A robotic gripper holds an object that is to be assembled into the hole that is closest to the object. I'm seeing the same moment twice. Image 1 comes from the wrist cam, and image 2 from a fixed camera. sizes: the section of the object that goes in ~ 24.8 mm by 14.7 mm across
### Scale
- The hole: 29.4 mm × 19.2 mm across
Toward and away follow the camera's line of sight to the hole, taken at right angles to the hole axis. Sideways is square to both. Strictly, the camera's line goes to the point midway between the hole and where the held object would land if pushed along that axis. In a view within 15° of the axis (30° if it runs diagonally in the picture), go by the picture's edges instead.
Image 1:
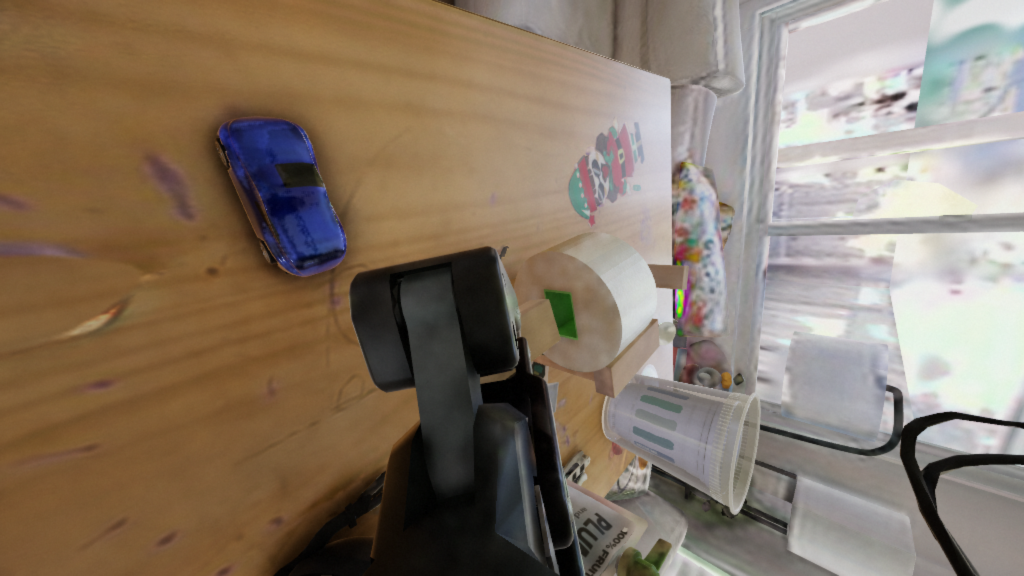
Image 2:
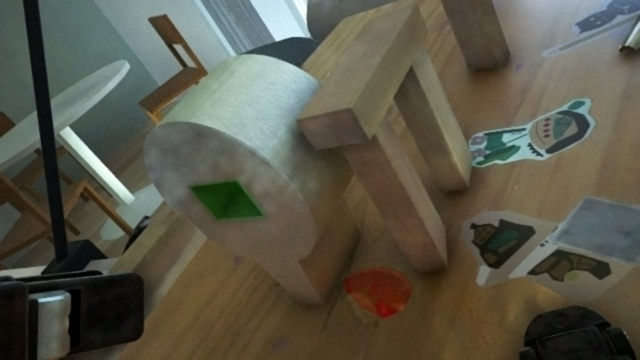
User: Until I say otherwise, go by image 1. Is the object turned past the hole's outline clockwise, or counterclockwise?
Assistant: counterclockwise

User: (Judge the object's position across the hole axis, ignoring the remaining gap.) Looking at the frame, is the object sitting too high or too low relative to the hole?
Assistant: Too high

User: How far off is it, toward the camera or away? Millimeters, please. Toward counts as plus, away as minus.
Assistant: +8.3 mm

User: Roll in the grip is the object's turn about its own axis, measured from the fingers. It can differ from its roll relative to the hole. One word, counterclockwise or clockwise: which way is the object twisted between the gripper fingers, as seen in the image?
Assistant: counterclockwise
